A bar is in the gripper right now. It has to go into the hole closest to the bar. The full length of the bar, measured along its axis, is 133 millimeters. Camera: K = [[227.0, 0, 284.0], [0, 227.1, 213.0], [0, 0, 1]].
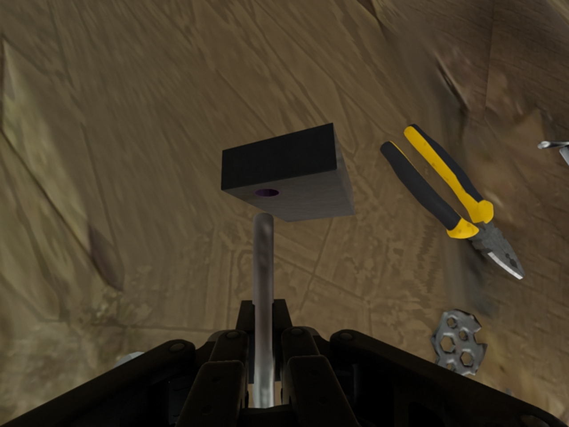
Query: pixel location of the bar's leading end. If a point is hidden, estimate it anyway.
(263, 212)
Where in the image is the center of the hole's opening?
(267, 192)
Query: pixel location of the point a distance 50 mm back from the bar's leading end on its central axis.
(263, 300)
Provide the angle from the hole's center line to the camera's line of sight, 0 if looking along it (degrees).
71 degrees
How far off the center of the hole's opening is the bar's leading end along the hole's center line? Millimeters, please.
11.1 mm
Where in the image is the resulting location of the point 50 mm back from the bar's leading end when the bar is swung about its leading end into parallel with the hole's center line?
(264, 302)
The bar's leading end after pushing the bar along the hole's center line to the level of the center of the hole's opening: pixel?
(263, 194)
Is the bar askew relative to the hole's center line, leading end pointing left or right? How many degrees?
0 degrees
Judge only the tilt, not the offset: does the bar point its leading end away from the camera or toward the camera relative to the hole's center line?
toward
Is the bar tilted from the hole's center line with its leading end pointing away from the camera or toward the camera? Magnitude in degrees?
toward, 7 degrees
